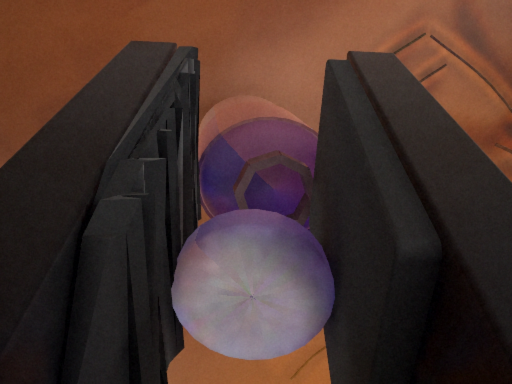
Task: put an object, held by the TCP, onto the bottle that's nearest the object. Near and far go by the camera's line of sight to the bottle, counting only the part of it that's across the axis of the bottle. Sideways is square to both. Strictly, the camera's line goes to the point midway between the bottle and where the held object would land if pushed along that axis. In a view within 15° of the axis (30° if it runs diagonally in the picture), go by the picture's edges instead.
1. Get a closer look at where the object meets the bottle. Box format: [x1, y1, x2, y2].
[100, 94, 390, 384]
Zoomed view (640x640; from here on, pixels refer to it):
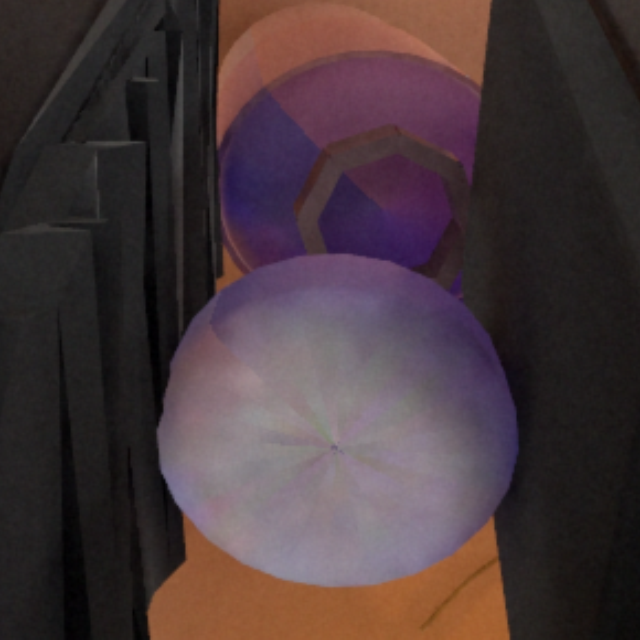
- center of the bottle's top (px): [390, 225]
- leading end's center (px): [338, 390]
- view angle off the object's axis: 22 degrees
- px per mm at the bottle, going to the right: 13.8
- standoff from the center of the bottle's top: 23.2 mm
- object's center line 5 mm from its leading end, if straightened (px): [348, 430]
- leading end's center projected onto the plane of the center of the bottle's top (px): [305, 261]

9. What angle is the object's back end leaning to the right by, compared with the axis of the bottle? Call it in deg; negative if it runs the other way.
-5

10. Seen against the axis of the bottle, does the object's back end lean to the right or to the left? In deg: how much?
left, 5 degrees

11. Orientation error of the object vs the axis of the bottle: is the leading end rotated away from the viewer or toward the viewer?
away

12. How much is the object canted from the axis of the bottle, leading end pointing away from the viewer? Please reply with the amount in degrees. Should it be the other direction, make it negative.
+4
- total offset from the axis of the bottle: 6.8 mm
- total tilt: 7 degrees
